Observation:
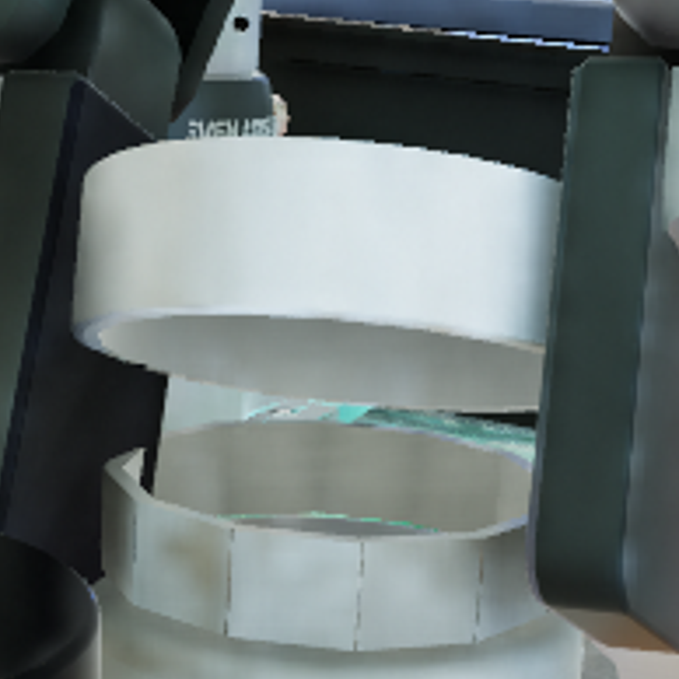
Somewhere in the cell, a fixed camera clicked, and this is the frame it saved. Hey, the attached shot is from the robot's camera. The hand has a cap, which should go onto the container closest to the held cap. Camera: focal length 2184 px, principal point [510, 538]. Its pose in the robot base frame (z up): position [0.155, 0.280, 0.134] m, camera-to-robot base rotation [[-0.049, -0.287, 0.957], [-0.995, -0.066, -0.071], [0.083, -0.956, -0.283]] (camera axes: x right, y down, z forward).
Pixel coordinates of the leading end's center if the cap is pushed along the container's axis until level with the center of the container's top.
[343, 490]
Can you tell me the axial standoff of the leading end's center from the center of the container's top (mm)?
9.7 mm
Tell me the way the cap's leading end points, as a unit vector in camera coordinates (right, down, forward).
[-0.08, 0.99, -0.09]
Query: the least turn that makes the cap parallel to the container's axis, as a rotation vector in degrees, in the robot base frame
[-1, -21, 0]
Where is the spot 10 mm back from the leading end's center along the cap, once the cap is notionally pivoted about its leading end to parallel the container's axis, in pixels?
[359, 233]
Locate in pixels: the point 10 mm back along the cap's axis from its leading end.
[363, 235]
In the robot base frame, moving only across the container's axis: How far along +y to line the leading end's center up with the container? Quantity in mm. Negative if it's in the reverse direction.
+0.3
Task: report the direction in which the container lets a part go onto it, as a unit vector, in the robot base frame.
[0.00, 0.00, -1.00]
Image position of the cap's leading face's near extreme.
[358, 315]
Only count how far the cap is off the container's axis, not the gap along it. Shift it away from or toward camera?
Away
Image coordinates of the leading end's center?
[351, 366]
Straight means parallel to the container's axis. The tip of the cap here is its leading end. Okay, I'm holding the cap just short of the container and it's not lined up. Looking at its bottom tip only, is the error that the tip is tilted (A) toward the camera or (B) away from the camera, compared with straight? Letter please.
A
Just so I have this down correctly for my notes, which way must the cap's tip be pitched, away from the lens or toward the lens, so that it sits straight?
Away
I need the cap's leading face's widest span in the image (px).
559 px
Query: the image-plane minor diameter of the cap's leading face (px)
90 px
